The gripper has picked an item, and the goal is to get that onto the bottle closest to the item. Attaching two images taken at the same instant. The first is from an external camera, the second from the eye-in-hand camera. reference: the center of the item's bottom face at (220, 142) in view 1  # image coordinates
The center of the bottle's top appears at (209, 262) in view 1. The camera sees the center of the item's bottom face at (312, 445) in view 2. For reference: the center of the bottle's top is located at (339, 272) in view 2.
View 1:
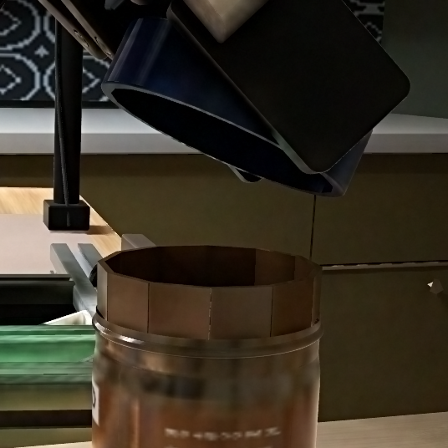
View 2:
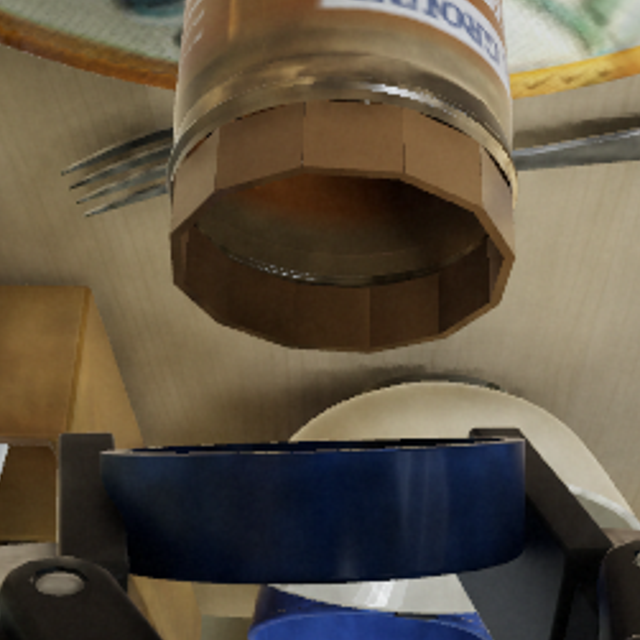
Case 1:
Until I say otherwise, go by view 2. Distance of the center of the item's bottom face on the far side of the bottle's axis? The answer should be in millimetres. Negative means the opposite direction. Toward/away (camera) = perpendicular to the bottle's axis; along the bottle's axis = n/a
0.3
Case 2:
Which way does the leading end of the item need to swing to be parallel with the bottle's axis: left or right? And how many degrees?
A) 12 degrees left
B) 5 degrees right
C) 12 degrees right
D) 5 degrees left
B
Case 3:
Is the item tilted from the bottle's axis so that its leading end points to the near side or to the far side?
near side
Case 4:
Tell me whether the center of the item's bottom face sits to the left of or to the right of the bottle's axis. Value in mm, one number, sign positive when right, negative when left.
-2.5
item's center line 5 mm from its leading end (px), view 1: (231, 118)
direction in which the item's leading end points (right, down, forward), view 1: [-0.41, 0.91, 0.06]
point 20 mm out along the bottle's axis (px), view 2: (334, 415)
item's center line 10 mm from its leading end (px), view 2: (314, 529)
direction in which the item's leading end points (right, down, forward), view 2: [-0.03, -1.00, 0.04]
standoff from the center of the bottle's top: 23.9 mm
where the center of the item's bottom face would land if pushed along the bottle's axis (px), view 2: (320, 272)
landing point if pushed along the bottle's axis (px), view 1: (214, 264)
